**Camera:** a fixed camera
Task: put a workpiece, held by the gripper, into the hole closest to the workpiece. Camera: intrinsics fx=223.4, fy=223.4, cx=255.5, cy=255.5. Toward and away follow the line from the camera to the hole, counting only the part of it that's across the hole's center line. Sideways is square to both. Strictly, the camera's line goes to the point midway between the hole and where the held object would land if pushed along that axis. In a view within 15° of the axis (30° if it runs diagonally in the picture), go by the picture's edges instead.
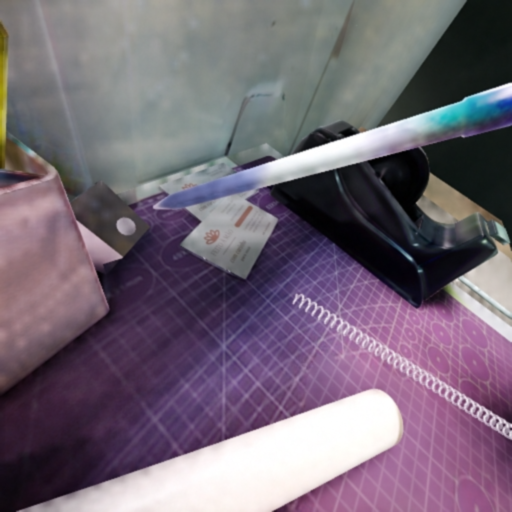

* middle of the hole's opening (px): (126, 226)
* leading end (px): (154, 207)
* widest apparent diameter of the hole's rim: 20 px
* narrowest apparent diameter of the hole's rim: 17 px
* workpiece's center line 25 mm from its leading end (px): (192, 196)
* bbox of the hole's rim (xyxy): [116, 217, 135, 235]
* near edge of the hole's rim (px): (118, 230)
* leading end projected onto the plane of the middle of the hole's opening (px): (120, 224)

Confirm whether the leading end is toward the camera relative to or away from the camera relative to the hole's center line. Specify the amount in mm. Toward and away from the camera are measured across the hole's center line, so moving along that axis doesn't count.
toward, 2.5 mm

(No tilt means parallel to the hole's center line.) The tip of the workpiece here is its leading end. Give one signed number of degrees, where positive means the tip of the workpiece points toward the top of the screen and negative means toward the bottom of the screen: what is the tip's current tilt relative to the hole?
6

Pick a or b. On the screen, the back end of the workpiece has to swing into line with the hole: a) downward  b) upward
b

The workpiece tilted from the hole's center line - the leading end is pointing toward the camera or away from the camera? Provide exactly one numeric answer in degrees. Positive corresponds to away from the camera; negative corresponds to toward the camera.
-1

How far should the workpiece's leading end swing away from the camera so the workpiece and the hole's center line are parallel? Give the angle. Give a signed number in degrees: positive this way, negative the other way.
+1
